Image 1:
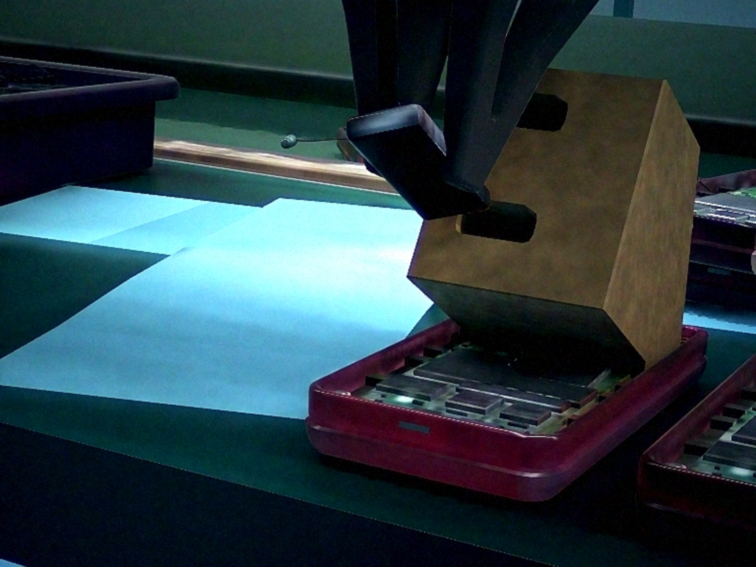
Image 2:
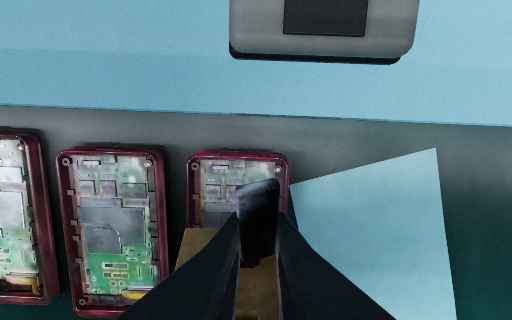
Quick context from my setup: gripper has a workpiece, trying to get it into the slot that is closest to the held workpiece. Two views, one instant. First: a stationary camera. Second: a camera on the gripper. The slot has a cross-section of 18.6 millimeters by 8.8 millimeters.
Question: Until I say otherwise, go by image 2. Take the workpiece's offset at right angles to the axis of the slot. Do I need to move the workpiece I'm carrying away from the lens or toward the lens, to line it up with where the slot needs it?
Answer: I need to move it away from the lens.
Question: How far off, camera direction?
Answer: 0.8 mm too close to the camera.
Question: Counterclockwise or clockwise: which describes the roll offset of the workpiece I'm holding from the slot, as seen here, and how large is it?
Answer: Counterclockwise, 19°.
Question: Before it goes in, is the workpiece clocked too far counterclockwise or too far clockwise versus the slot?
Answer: counterclockwise
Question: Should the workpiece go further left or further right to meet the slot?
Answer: left
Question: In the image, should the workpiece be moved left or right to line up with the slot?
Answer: Left
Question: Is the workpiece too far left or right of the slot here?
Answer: right
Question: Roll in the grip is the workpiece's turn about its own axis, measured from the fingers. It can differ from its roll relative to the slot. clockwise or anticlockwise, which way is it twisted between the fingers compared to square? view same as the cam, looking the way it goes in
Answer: anticlockwise
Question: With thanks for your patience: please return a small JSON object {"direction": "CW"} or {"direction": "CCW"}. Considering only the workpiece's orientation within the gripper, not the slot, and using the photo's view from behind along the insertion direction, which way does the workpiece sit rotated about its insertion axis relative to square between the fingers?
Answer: {"direction": "CCW"}
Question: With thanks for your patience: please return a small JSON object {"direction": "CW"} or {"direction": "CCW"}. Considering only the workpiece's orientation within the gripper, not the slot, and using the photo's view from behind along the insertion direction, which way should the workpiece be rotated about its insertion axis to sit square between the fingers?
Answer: {"direction": "CW"}
